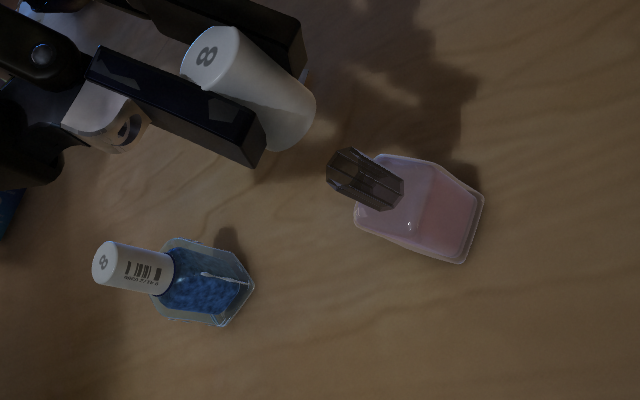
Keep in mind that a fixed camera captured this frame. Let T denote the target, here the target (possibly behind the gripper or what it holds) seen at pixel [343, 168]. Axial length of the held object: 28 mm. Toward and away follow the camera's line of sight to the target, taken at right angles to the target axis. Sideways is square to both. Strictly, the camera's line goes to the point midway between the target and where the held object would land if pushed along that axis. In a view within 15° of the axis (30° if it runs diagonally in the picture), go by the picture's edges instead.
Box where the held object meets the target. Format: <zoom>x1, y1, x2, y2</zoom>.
<zoom>110, 0, 400, 290</zoom>
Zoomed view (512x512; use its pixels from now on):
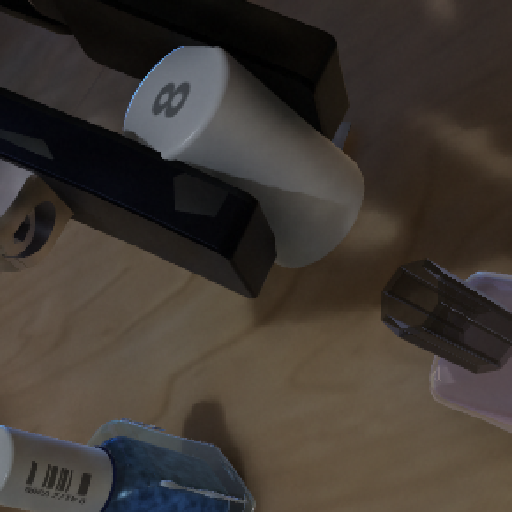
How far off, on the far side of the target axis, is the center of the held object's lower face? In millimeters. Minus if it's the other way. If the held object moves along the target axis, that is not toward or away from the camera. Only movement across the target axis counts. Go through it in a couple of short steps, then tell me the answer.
Leading end at (312, 210), target at (412, 297)
Gap along the axis ≈ 29.6 mm
Pushed straight on, it lands at (433, 280)
Its miss has a component of 9.8 px nearer to the camera
Scale that way ≈ 4.67 px/mm
Offset = 9.8 / 4.67 = 2.1 mm
Answer: -2.1
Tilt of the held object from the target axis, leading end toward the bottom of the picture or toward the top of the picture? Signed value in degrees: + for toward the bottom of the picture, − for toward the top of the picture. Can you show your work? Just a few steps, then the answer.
Leading end at (312, 210)
20 mm back along its center line: (213, 133)
If it were straight, that would be at (206, 149)
The difference has a component of 18.0 px toward the top of the picture
At about 8.11 px/mm, that's 18.0 / 8.11 = 2.2 mm
Its back end leans asin(2.2 / 20) = 6° that way, so its leading end points toward the bottom of the picture
Answer: 6
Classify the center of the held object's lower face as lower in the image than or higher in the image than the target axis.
higher
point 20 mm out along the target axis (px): (333, 255)
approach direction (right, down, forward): [0.61, 0.27, 0.74]
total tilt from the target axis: 7°
